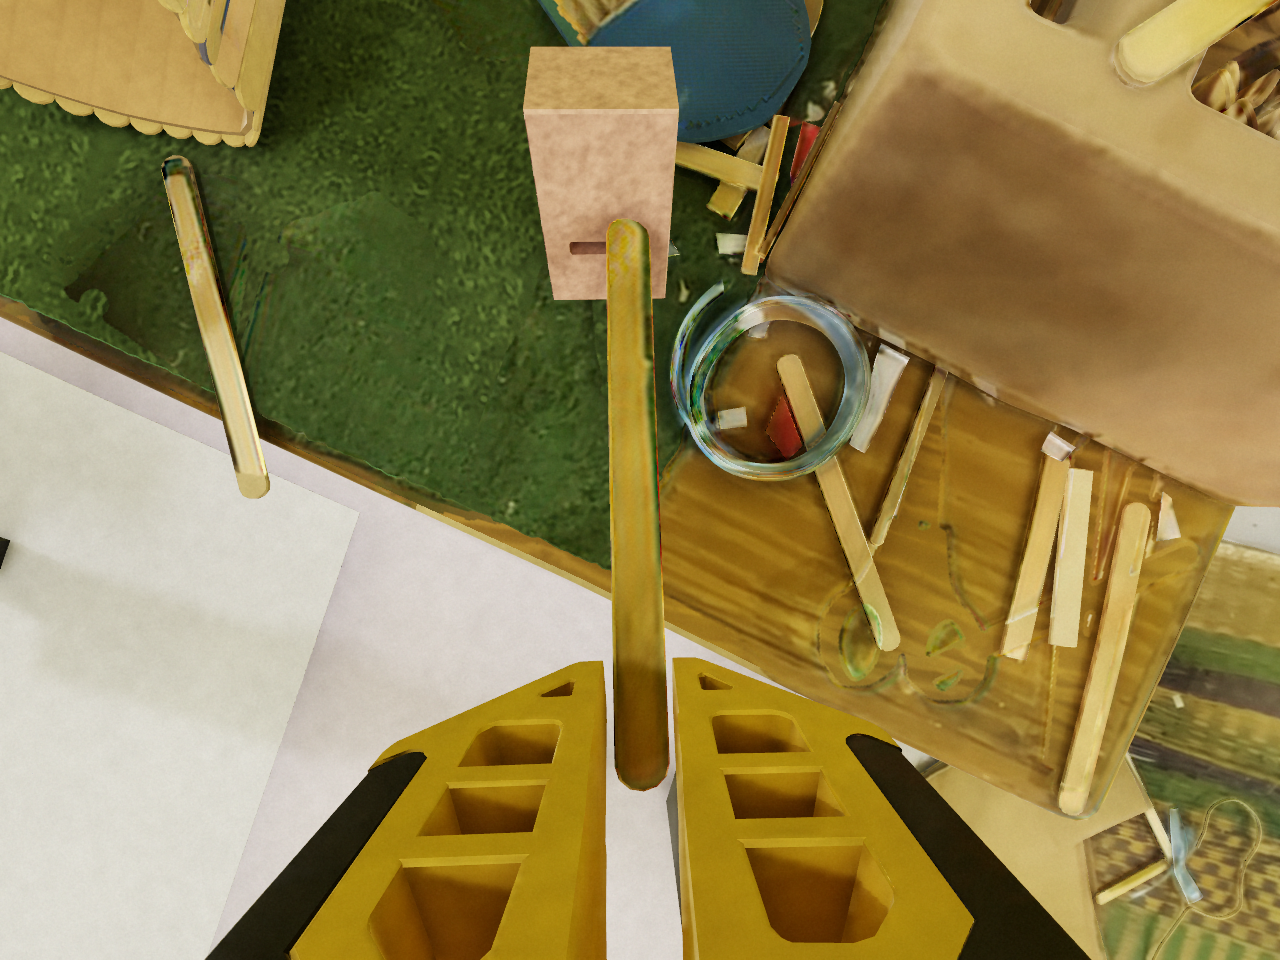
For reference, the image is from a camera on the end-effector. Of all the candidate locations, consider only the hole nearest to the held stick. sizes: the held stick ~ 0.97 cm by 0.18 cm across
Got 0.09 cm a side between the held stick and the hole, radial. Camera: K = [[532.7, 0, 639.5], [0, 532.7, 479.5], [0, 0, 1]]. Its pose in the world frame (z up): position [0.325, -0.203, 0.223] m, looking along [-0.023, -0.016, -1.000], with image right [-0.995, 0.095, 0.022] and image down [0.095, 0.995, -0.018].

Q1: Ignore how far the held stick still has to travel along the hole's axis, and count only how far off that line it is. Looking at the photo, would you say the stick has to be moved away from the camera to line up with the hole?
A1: Yes
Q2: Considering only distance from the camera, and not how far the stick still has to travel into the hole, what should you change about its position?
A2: Move it farther from the camera
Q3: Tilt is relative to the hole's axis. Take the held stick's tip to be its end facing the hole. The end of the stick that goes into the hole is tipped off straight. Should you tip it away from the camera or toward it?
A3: away
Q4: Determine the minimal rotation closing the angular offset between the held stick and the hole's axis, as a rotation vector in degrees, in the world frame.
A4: [16, -1, 0]
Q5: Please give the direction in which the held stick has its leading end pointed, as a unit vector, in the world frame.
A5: [-0.07, -0.98, -0.21]
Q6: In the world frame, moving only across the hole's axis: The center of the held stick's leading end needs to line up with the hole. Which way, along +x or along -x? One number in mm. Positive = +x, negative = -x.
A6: 8.4
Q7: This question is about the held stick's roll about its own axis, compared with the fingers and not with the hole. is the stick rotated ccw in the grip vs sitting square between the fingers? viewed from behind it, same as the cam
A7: no
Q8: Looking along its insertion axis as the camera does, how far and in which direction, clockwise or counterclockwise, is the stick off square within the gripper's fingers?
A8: It's 14.3° clockwise off square in the fingers.
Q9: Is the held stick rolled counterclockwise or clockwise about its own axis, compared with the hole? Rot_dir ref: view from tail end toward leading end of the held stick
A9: Clockwise
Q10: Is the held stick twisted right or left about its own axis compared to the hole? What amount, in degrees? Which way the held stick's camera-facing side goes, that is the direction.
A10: Right, 12.4°
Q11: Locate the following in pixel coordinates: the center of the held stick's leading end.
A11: (627, 220)
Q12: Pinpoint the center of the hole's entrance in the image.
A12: (593, 248)
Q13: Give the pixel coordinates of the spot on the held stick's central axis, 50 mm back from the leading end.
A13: (633, 436)
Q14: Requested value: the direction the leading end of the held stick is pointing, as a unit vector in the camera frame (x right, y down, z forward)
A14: [-0.03, -0.97, 0.23]
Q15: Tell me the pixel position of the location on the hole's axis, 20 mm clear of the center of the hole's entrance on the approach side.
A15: (593, 308)
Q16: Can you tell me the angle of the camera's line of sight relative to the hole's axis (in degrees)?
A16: 37.6°
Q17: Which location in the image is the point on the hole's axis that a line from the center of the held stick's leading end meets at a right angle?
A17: (593, 255)
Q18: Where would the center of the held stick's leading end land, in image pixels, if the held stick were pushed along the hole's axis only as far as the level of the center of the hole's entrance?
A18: (627, 212)
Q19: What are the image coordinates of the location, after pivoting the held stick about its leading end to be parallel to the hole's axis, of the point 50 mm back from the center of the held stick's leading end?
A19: (635, 402)
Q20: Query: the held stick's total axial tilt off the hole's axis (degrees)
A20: 15.8°
